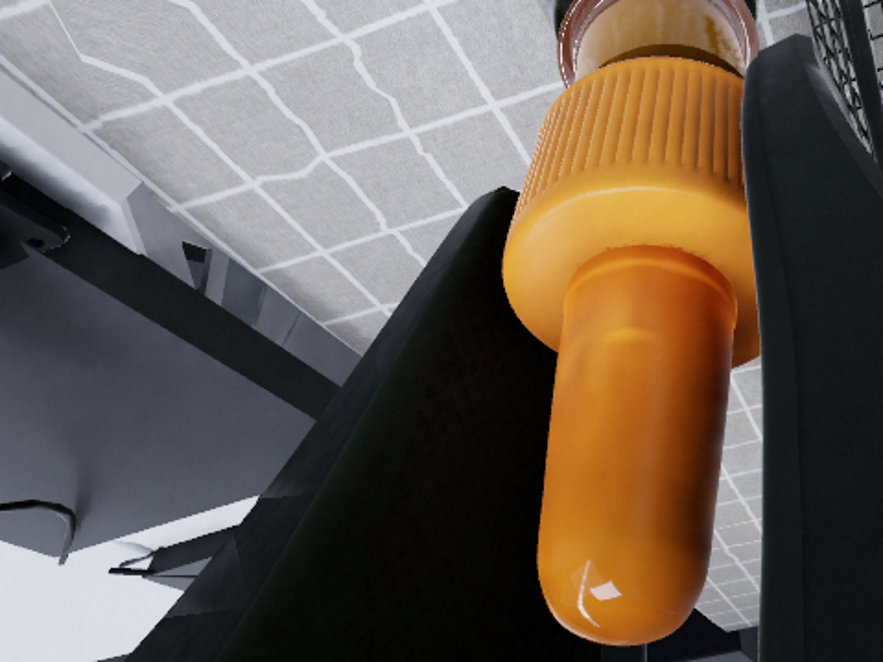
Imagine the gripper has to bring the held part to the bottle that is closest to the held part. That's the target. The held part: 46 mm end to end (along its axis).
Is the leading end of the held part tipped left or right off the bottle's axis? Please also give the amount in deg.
7° right

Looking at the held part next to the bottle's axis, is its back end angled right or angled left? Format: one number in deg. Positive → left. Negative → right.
7

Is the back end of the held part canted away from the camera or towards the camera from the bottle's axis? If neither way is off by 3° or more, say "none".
none
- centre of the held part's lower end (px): (665,169)
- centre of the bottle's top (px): (665,128)
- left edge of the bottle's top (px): (570,136)
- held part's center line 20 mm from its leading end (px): (652,300)
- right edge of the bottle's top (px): (759,120)
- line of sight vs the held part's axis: 39°
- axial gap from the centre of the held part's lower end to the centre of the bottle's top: 8.2 mm
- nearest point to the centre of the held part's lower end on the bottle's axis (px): (668,167)
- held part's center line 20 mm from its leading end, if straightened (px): (676,301)
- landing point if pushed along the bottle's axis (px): (662,131)
